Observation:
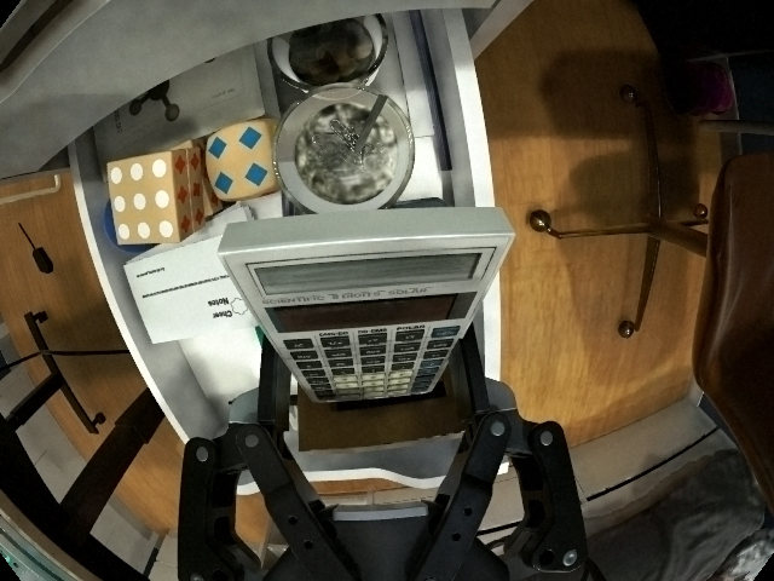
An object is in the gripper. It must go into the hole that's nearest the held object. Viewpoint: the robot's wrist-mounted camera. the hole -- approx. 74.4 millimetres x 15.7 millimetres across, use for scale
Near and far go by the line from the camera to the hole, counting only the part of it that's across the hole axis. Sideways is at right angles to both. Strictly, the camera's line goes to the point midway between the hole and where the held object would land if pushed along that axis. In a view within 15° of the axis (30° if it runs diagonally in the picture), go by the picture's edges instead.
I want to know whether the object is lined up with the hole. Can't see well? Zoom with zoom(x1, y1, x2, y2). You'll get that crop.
zoom(210, 130, 540, 460)
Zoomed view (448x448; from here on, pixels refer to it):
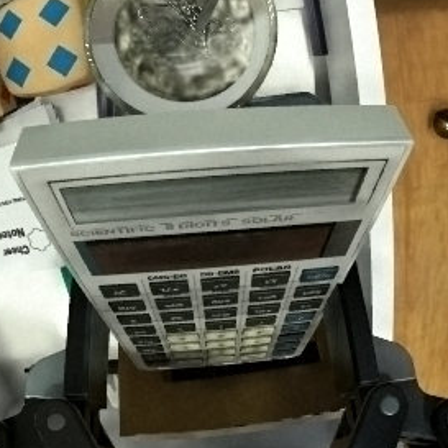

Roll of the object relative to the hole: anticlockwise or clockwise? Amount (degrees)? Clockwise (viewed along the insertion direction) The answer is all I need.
0°

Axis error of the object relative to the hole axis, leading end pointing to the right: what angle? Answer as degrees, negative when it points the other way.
-8

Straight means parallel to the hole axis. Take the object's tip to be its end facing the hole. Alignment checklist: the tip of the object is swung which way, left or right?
left

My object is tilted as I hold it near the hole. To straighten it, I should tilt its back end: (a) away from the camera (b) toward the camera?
a

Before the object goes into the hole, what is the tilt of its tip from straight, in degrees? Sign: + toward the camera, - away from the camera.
-4°

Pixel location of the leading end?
(218, 353)

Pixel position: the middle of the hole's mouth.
(240, 357)

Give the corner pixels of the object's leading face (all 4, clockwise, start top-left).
(141, 347), (293, 334), (296, 357), (142, 370)

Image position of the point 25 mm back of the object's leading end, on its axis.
(218, 336)

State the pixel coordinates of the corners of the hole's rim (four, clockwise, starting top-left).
(160, 351), (318, 328), (324, 360), (162, 383)

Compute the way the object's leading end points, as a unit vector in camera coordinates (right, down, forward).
[-0.03, 0.55, 0.83]

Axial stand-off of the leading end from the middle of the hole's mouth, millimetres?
Can't tell exactly from this far: about 0 to 17 mm. A closer look would help.

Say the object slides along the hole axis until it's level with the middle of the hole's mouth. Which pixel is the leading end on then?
(222, 359)

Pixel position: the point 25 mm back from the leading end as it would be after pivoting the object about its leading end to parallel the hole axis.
(207, 336)

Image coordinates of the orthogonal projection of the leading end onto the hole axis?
(237, 352)
